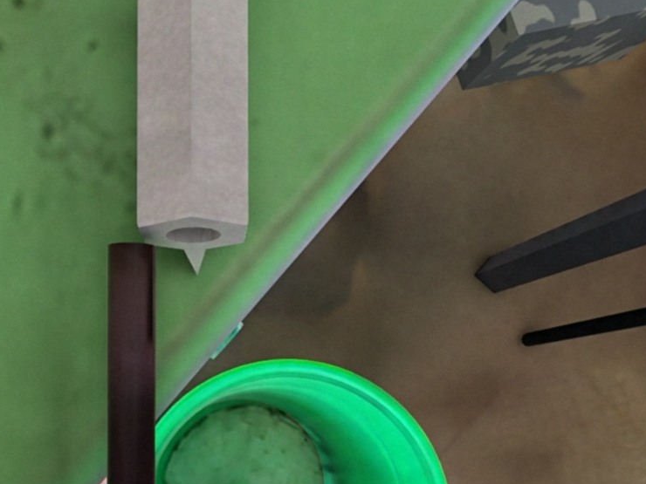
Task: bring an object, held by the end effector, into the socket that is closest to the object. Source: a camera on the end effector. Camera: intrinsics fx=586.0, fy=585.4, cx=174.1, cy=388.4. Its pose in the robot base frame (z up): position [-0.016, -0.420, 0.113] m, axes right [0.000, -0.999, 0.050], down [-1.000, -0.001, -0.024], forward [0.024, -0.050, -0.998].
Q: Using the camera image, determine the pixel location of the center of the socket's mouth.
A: [193, 235]
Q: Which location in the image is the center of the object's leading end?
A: [131, 246]
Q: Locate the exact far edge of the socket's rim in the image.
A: [192, 243]
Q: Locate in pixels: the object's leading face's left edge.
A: [106, 246]
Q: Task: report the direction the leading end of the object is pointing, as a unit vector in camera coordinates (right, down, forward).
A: [0.01, -1.00, -0.06]
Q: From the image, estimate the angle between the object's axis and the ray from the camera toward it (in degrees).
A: 79.5°
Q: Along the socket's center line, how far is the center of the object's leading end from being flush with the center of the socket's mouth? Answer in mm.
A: 2 mm
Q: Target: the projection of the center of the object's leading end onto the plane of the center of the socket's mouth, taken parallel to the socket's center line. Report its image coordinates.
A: [131, 234]
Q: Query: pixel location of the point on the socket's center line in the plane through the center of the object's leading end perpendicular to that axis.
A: [193, 247]
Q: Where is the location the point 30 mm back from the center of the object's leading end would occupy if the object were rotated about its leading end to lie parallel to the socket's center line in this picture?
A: [131, 442]
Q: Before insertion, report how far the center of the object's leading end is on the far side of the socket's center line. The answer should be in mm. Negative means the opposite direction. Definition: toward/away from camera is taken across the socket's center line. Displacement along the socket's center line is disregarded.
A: 0
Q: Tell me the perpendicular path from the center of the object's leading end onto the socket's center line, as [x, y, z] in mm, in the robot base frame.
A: [0.0, -9.6, -0.1]
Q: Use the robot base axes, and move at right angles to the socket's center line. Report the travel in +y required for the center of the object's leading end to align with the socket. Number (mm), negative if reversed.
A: -10
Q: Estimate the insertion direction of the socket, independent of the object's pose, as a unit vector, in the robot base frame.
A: [1.00, 0.00, 0.00]
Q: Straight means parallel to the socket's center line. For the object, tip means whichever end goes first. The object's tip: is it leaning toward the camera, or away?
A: toward
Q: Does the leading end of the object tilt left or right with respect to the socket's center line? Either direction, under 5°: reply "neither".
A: neither
